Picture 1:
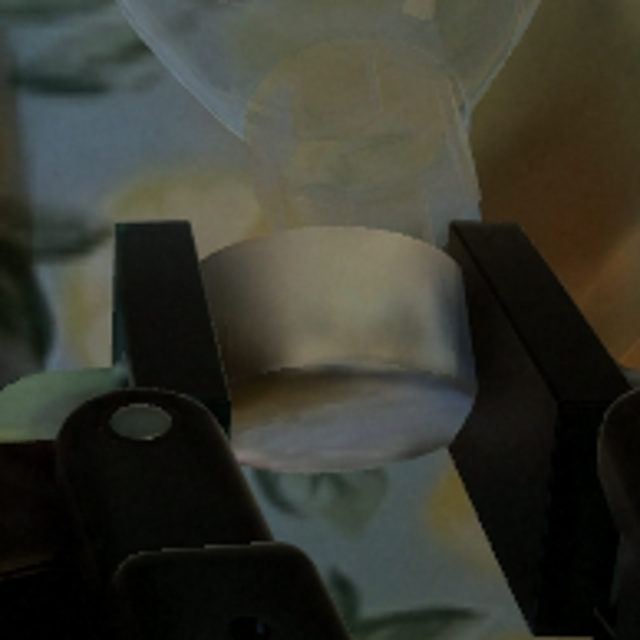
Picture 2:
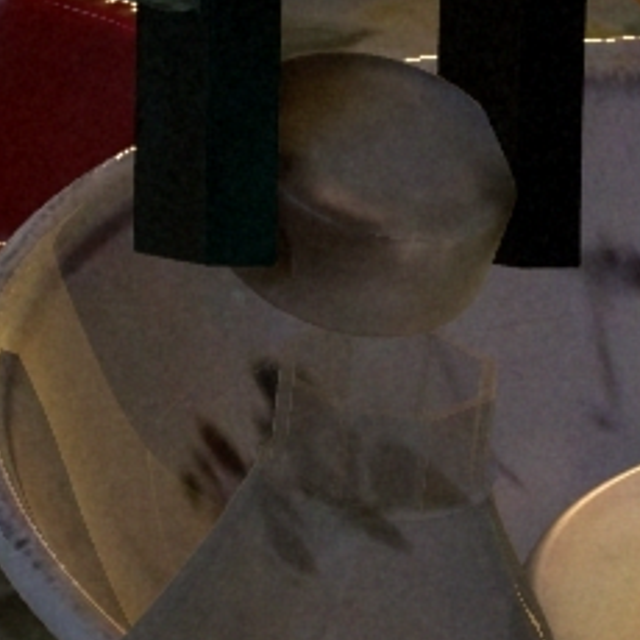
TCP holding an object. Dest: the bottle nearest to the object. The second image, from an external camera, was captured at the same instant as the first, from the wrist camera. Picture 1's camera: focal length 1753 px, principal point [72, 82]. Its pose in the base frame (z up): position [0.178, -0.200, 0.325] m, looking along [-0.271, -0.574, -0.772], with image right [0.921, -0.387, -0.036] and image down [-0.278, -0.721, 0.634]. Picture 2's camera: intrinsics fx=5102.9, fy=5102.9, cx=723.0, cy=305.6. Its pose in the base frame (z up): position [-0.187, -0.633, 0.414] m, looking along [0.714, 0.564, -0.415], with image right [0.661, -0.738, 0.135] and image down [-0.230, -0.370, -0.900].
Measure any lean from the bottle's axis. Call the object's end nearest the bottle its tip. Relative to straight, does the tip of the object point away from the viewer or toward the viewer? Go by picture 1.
toward
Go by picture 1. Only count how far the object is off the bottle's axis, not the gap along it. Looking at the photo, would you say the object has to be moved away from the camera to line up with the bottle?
Yes
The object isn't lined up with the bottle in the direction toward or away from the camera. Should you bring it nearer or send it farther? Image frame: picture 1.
Farther
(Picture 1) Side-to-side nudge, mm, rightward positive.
6 mm
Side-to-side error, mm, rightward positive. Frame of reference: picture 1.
-6 mm
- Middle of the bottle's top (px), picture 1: [366, 196]
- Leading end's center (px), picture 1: [316, 288]
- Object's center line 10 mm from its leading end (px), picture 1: [325, 385]
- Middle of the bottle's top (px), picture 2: [388, 368]
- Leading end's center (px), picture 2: [344, 244]
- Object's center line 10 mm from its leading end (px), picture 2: [370, 169]
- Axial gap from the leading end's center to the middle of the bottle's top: 14 mm
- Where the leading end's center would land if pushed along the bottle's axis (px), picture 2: [329, 370]
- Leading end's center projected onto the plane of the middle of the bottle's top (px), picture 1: [307, 190]
